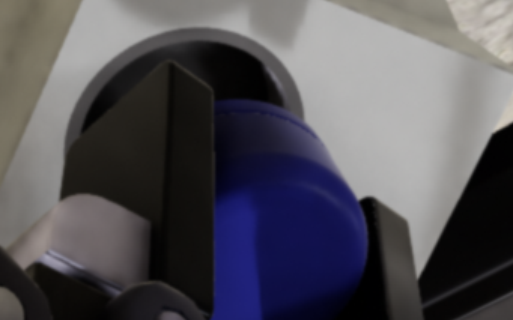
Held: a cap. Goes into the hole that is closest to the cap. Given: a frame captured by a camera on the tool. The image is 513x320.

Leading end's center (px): (224,199)
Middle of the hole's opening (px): (189,143)
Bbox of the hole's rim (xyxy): [78, 41, 292, 240]
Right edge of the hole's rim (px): (292,125)
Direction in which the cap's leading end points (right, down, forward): [-0.32, -0.39, 0.87]
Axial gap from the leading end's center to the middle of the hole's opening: 15 mm
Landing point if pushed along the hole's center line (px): (195,154)
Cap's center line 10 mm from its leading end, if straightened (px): (247,234)

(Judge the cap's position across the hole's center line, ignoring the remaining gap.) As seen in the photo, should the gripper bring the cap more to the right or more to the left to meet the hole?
It should bring it more to the left.

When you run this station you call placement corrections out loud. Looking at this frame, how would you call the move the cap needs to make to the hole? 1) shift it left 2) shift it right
1

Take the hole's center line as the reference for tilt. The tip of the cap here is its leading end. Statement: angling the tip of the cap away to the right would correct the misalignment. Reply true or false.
false

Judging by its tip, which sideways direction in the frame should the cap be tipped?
Left

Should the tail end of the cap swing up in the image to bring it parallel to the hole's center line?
Yes

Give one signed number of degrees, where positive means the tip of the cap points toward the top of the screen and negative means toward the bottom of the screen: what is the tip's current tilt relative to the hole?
3

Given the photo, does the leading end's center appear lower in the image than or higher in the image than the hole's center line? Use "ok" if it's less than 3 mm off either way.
ok

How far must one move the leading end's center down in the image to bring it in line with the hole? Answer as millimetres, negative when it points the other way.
-2
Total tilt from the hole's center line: 5°
